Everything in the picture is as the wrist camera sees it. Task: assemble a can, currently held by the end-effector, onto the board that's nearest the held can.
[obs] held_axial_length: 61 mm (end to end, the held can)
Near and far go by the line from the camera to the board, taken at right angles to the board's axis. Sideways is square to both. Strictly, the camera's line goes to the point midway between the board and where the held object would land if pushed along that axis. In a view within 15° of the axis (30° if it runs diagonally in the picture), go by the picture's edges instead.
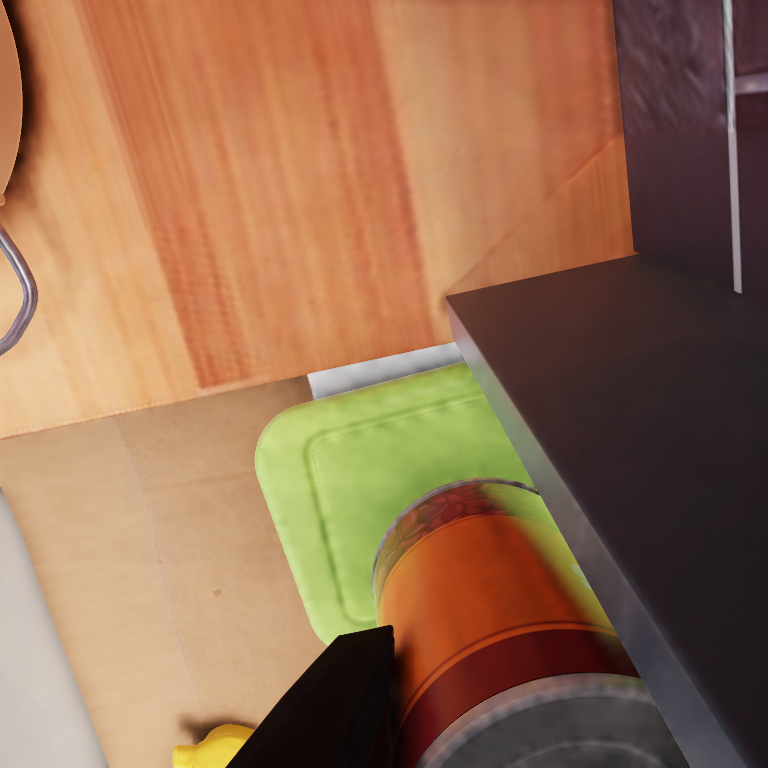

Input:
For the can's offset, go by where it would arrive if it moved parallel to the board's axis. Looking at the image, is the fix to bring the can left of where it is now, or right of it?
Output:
The fix is to bring it right.

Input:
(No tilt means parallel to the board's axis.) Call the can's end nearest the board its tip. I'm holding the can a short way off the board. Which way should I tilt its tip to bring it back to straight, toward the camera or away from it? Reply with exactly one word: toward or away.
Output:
toward

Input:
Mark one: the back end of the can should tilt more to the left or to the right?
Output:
left
